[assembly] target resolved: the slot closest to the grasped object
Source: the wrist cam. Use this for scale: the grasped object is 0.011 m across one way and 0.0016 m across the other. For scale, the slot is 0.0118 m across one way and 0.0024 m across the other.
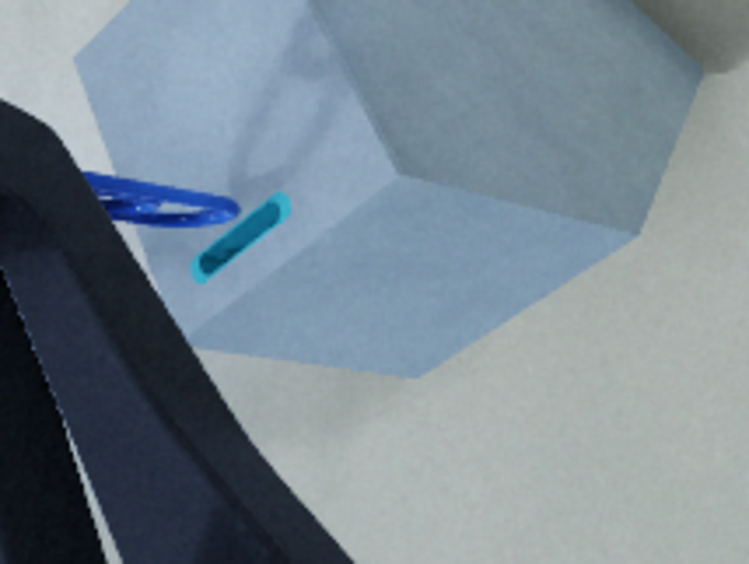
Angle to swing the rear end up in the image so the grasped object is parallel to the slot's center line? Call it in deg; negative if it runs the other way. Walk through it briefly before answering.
Leading end at (221, 217)
10 mm back along its center line: (149, 205)
If it were straight, that would be at (149, 202)
The difference has a component of 2.8 px down in the image
At about 10.62 px/mm, that's 2.8 / 10.62 = 0.3 mm
Its rear end leans asin(0.3 / 10) = 2° that way, so its leading end points up in the image
Final answer: 2
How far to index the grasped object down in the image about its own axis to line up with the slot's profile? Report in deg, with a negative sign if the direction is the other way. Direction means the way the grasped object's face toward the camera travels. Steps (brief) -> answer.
Across its leading end, its midline runs from (221, 209) to (222, 225)
Matched to the slot, that would run from (218, 210) to (225, 224)
So it's rolled about 24° down in the image
Final answer: -24
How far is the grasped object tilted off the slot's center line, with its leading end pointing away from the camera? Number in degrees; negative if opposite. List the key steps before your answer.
Leading end at (221, 217)
10 mm back along its center line: (149, 205)
If it were straight, that would be at (149, 202)
The difference has a component of 0.7 px toward the camera
At about 7.43 px/mm, that's 0.7 / 7.43 = 0.1 mm
Its rear end leans asin(0.1 / 10) = 1° that way, so its leading end points away from the camera
Final answer: 1
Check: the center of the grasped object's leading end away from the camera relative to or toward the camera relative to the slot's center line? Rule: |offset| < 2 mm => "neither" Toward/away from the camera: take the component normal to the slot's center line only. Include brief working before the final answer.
Leading end at (221, 217), slot at (239, 238)
Gap along the axis ≈ 2.0 mm
Pushed straight in, it lands at (236, 220)
Its miss has a component of 5.9 px away from the camera
Scale that way ≈ 7.68 px/mm
Offset = 5.9 / 7.68 = 0.8 mm
Final answer: neither
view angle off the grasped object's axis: 43 degrees
